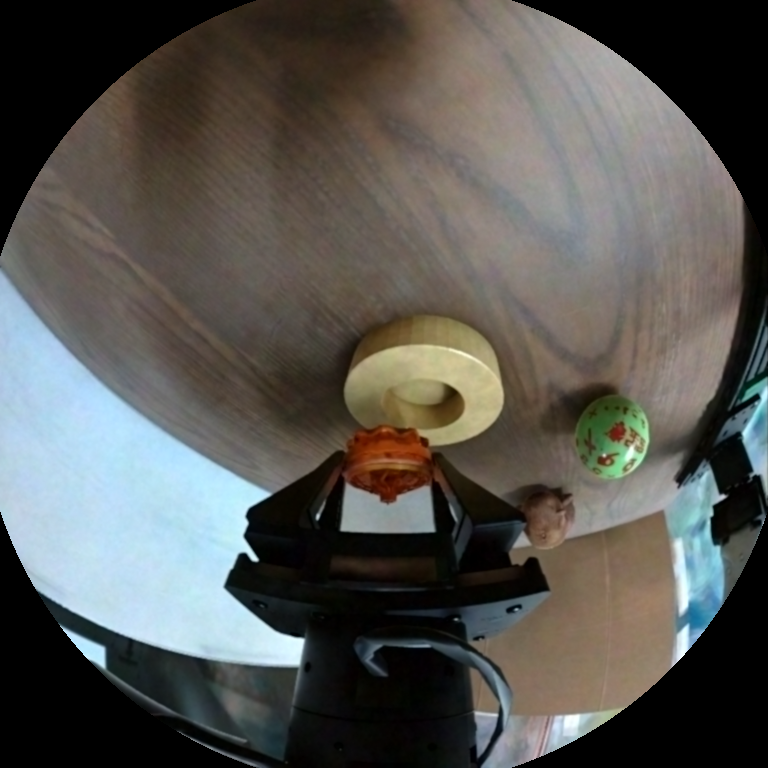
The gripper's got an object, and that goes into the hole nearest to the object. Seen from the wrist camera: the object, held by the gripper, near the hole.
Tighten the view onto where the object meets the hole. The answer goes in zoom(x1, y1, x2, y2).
zoom(300, 350, 520, 570)
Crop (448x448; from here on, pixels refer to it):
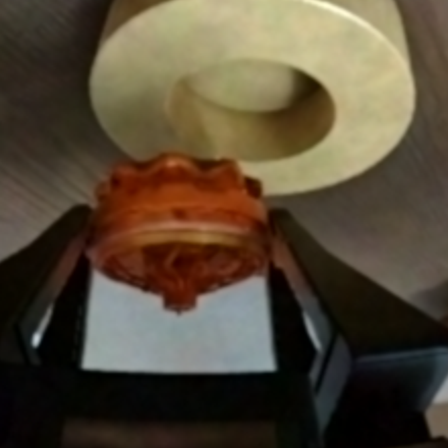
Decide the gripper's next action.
Swing the object's rear end 7.8° left and 3.4° toward the camera, pivoting on its leading end. Shift the object 19.3 mm right and 5.8 mm toward the camera. Then slide it straight in.
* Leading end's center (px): (178, 192)
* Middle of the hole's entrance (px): (250, 116)
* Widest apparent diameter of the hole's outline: 171 px
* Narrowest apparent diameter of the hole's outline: 104 px
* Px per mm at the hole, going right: 3.2
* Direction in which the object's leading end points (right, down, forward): [0.00, -0.79, 0.61]
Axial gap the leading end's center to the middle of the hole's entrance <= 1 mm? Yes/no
No
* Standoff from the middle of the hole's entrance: 26.2 mm
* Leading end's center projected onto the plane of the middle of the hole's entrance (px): (189, 121)
